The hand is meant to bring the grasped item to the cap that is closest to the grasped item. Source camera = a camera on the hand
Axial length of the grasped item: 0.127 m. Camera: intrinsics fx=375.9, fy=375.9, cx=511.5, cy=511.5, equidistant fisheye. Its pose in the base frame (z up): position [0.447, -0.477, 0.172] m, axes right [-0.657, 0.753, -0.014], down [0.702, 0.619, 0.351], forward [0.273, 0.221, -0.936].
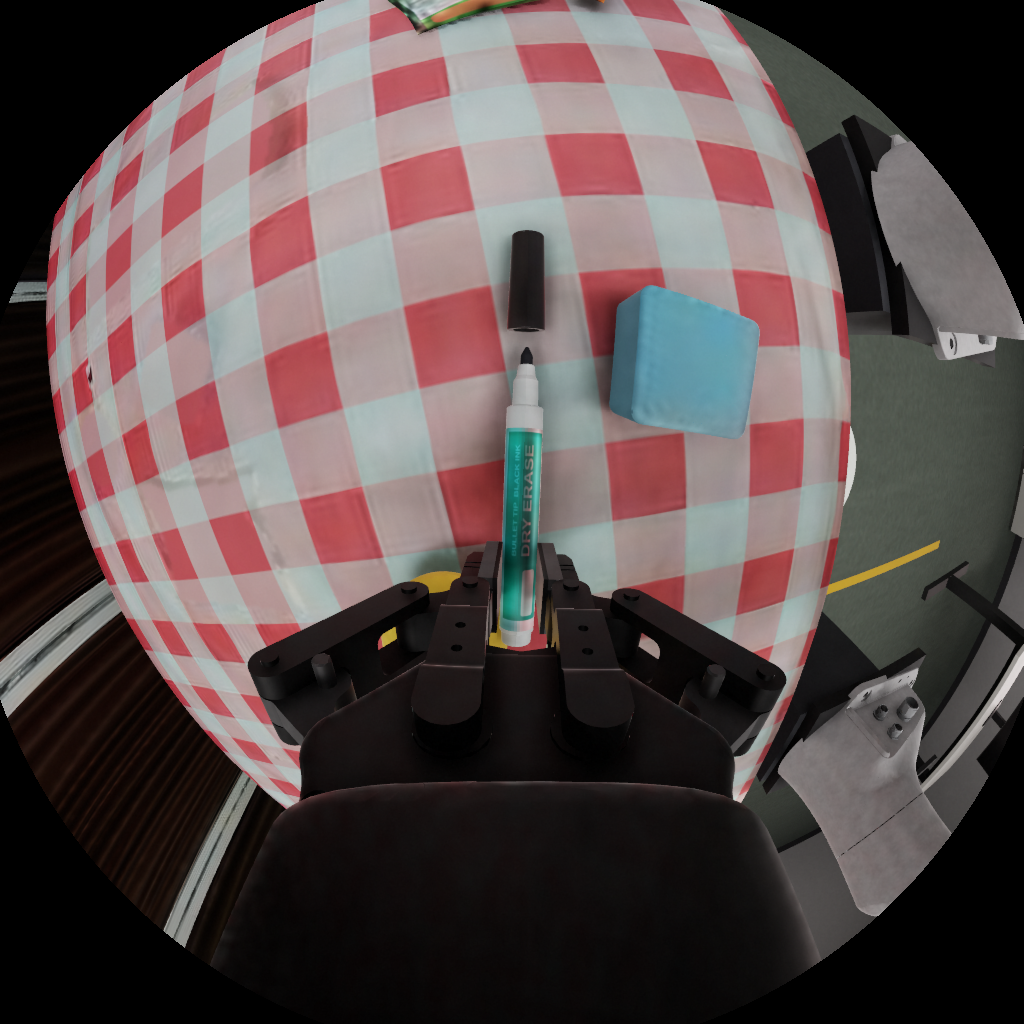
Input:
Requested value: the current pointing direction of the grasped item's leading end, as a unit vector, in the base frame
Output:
[-0.75, -0.61, -0.24]
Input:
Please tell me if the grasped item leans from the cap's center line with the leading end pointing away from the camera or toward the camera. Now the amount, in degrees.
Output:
away, 14 degrees
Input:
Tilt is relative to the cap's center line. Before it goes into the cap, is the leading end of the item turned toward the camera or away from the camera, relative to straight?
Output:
away
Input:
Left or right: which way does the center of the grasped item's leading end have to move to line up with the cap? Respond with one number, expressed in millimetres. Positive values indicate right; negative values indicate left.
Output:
-1
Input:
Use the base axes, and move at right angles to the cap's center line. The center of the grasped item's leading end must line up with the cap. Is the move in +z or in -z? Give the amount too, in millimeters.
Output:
Unclear from this view: probably between 12 mm -z and 3 mm +z. I'd look again from closer, or from another side.
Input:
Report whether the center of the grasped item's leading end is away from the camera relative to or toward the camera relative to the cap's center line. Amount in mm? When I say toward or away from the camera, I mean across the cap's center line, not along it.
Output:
Unclear from this view: somewhere between 14 mm toward and 1 mm away. A closer look or another angle would help.
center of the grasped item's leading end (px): [527, 347]
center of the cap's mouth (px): [526, 330]
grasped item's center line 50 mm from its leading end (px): [523, 465]
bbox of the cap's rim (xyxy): [513, 328, 539, 331]
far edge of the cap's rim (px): [526, 331]
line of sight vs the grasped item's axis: 71 degrees
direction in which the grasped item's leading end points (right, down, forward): [0.04, -0.99, -0.11]
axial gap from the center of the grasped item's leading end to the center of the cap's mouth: 8 mm
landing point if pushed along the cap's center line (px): [527, 329]
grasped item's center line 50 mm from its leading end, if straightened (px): [523, 462]
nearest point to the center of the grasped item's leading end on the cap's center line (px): [525, 347]
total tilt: 14 degrees
